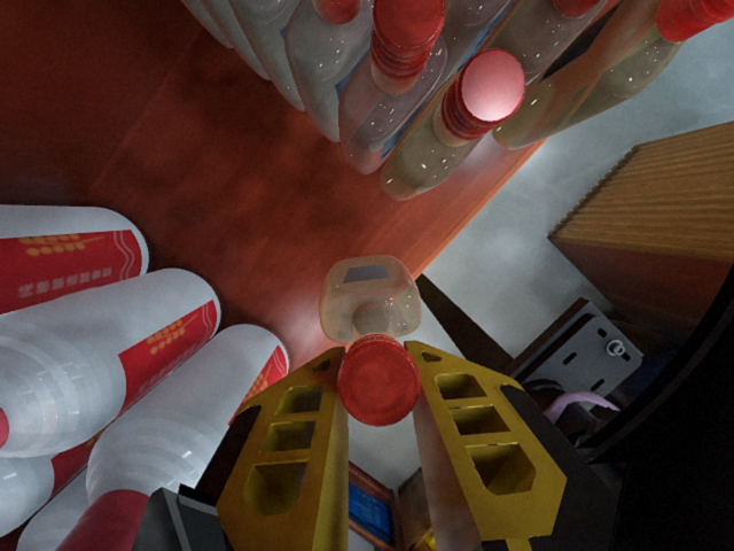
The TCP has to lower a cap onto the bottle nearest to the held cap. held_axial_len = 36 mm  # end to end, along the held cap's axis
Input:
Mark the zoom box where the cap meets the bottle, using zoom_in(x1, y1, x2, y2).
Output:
zoom_in(260, 300, 450, 490)
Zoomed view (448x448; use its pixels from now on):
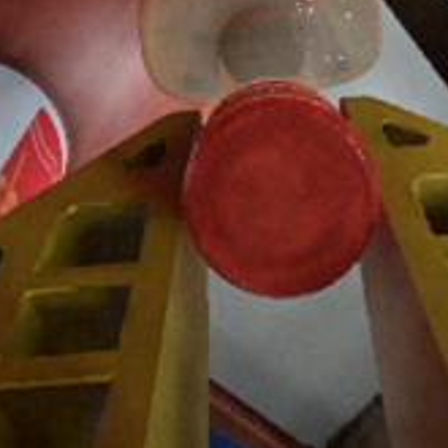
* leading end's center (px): (273, 140)
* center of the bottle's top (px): (269, 112)
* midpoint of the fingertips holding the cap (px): (271, 124)
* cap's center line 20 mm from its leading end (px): (276, 166)
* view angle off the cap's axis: 10.1 deg
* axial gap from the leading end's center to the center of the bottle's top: 6.3 mm
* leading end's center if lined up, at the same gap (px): (271, 129)
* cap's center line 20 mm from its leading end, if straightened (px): (281, 211)
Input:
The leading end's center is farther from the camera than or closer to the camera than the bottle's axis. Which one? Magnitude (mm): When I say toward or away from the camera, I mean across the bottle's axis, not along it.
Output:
1.9 mm farther
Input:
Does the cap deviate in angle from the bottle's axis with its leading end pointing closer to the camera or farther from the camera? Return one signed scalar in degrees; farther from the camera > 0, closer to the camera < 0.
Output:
+18.2
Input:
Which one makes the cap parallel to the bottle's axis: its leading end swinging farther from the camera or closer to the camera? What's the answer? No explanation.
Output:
closer
